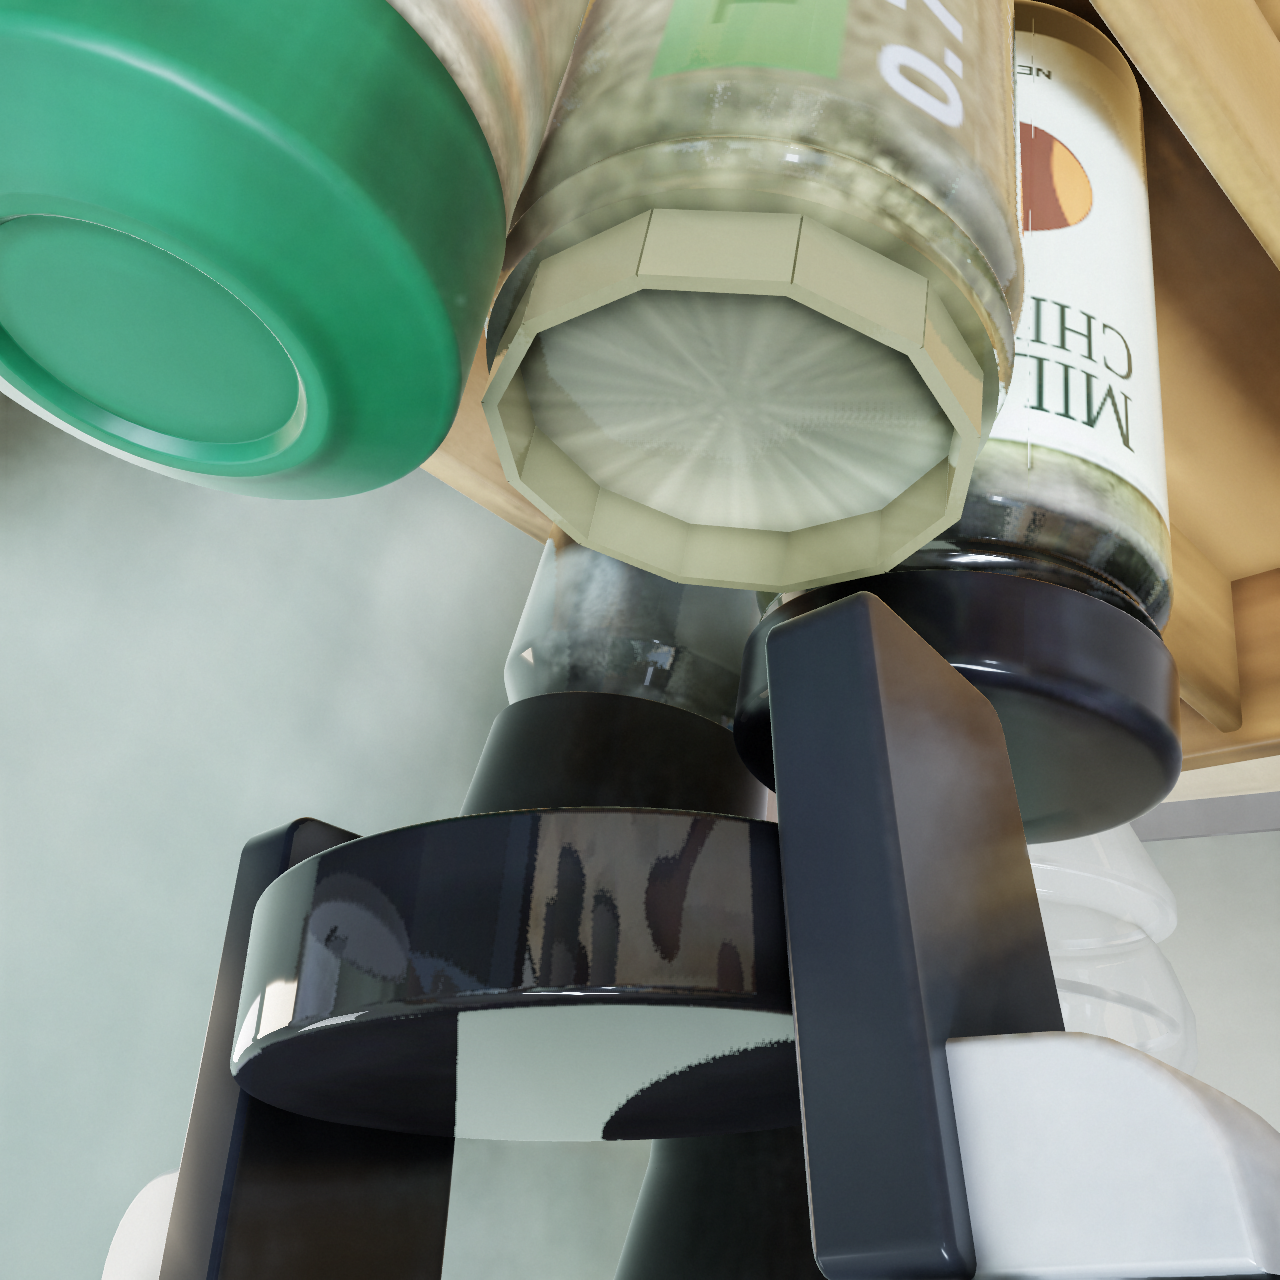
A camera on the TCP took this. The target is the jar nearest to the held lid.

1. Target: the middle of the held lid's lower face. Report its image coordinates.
(596, 935)
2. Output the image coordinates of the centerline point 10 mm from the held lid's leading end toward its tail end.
(596, 1075)
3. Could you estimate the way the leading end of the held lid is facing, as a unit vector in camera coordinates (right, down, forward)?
[-0.02, -0.85, 0.53]
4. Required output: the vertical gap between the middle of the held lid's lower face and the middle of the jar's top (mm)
41.6 mm
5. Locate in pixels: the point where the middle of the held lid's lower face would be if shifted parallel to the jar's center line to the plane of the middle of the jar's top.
(683, 493)
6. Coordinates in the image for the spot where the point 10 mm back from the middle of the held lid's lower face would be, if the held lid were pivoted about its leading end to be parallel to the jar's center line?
(569, 1073)
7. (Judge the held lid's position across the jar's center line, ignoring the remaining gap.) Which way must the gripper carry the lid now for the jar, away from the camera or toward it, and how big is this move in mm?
Toward the camera, 5.7 mm.
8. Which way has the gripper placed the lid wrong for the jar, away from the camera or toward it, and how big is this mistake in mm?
Away from the camera, 5.7 mm.
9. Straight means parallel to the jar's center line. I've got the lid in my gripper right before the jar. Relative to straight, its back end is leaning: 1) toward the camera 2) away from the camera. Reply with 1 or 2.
1
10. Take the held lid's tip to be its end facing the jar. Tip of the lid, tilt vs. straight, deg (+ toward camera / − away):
-4°
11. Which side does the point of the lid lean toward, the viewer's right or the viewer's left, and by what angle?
The viewer's left, 11°
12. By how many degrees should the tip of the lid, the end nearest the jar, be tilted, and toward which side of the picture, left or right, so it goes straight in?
11° to the right
